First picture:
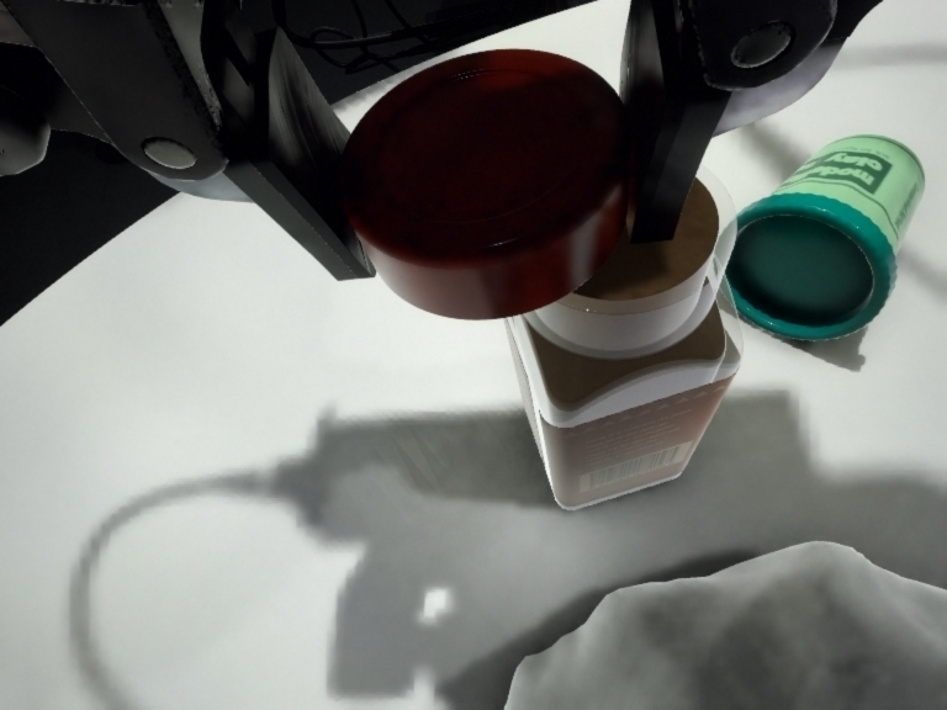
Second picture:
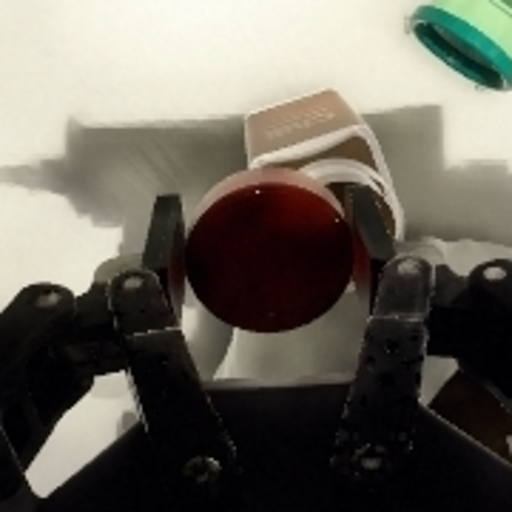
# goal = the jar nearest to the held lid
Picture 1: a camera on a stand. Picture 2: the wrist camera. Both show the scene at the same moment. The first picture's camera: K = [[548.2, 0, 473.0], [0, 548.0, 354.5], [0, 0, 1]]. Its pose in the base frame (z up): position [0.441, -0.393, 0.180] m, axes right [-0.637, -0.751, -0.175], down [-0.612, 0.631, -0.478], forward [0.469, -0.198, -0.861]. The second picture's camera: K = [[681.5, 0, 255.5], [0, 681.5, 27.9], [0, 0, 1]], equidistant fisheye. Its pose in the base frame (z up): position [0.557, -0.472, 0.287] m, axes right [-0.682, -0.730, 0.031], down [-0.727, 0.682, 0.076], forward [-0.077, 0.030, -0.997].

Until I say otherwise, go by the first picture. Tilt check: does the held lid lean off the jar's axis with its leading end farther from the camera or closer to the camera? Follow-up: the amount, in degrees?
farther, 1.1°

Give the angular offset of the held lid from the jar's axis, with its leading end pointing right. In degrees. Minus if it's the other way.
0.9

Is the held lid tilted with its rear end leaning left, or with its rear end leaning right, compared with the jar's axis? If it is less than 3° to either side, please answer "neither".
neither

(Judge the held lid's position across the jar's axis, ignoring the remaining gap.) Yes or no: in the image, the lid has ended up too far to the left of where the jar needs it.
Yes

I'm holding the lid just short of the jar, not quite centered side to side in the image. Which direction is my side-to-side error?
Leftward.

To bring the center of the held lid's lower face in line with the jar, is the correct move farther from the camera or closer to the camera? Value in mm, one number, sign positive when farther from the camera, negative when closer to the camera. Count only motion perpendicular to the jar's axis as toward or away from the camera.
-1.1

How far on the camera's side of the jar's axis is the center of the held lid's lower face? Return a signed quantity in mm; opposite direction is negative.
-1.1
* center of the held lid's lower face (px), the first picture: (492, 210)
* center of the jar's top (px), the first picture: (616, 220)
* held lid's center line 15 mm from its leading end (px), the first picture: (476, 140)
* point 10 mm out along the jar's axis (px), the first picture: (620, 175)
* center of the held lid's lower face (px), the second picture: (268, 241)
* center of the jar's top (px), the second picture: (340, 235)
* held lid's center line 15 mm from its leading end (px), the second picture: (270, 263)
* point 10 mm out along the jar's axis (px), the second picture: (345, 248)
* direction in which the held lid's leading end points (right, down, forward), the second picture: [-0.02, -0.10, 1.00]
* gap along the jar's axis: 4.3 mm
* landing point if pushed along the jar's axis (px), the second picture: (267, 235)
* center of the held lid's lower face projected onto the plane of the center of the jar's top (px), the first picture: (496, 228)
